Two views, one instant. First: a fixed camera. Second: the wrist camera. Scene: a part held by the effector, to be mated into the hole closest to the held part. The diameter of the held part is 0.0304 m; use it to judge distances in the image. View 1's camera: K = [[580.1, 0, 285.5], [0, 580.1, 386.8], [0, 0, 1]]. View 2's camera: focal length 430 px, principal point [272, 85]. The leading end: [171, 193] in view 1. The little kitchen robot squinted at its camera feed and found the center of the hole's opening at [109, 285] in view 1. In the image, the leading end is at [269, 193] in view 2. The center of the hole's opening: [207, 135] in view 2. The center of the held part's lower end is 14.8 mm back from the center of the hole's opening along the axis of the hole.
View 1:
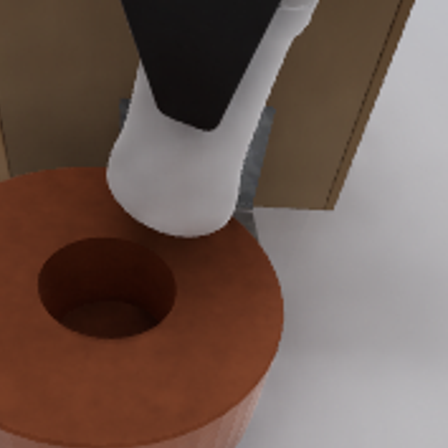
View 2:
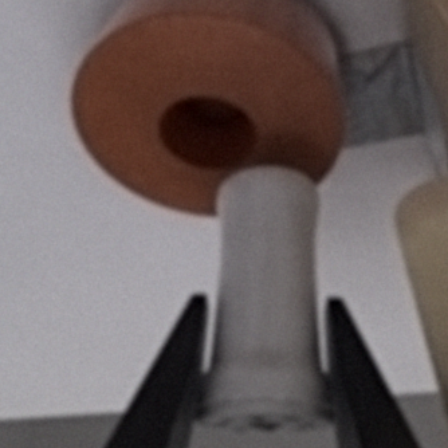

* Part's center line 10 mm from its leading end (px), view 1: [181, 159]
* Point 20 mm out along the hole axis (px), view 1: [107, 222]
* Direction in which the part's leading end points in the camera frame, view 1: [-0.38, 0.51, 0.77]
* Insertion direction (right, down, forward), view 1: [-0.23, 0.52, 0.82]
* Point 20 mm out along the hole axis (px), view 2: [196, 183]
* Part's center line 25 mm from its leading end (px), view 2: [267, 277]
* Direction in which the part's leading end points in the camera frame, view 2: [0.01, -0.71, 0.71]
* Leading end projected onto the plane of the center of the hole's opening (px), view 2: [271, 157]
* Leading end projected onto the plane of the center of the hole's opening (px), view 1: [167, 238]
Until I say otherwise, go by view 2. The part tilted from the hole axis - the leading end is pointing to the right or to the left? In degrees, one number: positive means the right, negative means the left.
-3
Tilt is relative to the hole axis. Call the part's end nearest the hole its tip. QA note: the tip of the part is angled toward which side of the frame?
Left
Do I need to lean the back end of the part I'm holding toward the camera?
Yes.
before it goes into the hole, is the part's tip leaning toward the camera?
yes
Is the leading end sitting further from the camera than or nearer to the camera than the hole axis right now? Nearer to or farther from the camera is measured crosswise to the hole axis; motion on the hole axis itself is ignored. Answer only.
Further
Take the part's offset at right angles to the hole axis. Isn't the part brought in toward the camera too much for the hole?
No
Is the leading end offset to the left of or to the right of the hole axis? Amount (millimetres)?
Right, 21.4 mm
